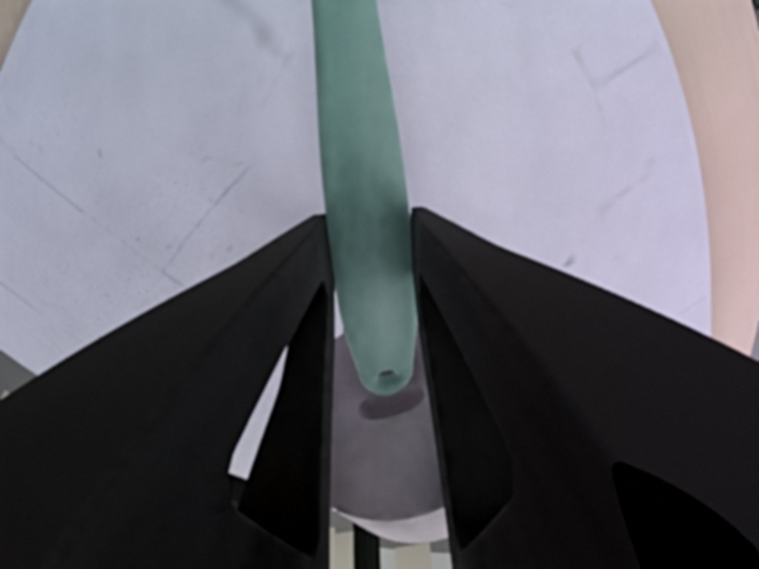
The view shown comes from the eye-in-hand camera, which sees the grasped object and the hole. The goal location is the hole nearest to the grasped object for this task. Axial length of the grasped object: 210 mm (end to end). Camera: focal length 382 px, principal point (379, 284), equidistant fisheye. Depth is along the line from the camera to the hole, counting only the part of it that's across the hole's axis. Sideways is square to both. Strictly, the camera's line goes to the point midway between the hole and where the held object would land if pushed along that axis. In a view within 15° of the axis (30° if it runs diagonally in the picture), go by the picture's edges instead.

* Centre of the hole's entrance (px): (390, 402)
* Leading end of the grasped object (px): (388, 392)
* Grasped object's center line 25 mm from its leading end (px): (380, 323)
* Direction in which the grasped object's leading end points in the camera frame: [0.09, 0.85, 0.52]
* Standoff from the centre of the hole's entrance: 2 mm
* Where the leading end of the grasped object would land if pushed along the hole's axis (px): (390, 396)
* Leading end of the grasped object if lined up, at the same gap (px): (389, 398)
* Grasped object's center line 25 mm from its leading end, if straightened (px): (362, 340)
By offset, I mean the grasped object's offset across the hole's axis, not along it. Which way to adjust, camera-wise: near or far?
Near.
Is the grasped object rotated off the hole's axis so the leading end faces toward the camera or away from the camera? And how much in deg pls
7° toward
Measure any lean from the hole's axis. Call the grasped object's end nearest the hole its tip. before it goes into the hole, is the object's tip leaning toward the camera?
yes
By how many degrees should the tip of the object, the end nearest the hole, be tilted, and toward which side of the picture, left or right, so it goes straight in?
13° to the right
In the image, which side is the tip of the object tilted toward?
Left
